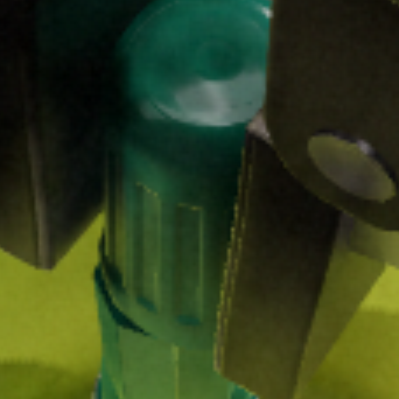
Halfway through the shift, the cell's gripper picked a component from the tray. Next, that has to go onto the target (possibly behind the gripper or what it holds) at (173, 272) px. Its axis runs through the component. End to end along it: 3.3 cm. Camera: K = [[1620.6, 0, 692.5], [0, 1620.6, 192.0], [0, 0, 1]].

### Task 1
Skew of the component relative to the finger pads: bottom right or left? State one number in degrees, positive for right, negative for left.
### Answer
+1
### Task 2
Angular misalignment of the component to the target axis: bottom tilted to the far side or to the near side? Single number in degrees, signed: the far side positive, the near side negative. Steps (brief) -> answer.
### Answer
Bottom at (209, 257)
30 mm back along its center line: (213, 83)
If it were straight, that would be at (213, 77)
The difference has a component of 5.0 px to the near side
At about 12.47 px/mm, that's 5.0 / 12.47 = 0.4 mm
Its top leans asin(0.4 / 30) = 1° that way, so its bottom points to the far side
Final answer: +1
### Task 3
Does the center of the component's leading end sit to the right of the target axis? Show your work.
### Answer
Bottom at (209, 257), target at (173, 272)
Gap along the axis ≈ 2.6 mm
Pushed straight on, it lands at (209, 269)
Its miss has a component of 35.7 px right
Scale that way ≈ 12.14 px/mm
Offset = 35.7 / 12.14 = 2.9 mm
Final answer: yes
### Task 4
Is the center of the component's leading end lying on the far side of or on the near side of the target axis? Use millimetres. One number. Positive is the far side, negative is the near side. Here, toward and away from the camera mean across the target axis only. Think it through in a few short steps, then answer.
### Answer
Bottom at (209, 257), target at (173, 272)
Gap along the axis ≈ 2.6 mm
Pushed straight on, it lands at (209, 269)
Its miss has a component of 1.9 px to the far side
Scale that way ≈ 10.61 px/mm
Offset = 1.9 / 10.61 = 0.2 mm
Final answer: +0.2
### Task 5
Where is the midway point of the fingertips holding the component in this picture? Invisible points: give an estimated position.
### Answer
(197, 219)
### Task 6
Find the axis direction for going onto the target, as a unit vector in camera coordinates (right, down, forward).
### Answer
[-0.26, 0.45, 0.85]
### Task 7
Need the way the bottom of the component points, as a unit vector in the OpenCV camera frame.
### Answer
[-0.27, 0.44, 0.86]
